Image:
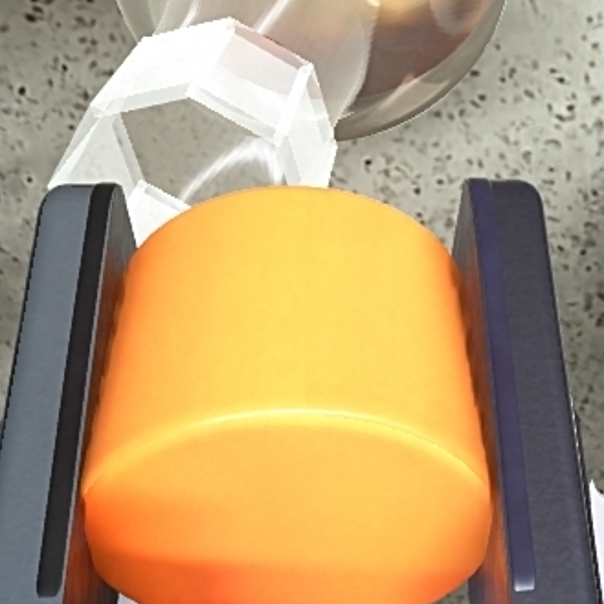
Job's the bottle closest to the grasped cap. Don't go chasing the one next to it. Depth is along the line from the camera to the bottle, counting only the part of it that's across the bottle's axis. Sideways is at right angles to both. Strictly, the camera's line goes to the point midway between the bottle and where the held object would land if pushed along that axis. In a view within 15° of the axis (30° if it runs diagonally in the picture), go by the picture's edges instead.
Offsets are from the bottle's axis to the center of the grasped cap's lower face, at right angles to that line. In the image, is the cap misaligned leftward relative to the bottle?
No
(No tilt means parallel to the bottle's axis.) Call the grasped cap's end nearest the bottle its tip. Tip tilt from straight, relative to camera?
14° toward the camera.
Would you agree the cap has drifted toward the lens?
No
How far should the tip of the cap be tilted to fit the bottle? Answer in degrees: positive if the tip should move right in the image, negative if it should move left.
+12°
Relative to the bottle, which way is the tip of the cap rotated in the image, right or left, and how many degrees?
Left, 12 degrees
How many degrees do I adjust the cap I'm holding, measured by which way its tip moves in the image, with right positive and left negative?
12°
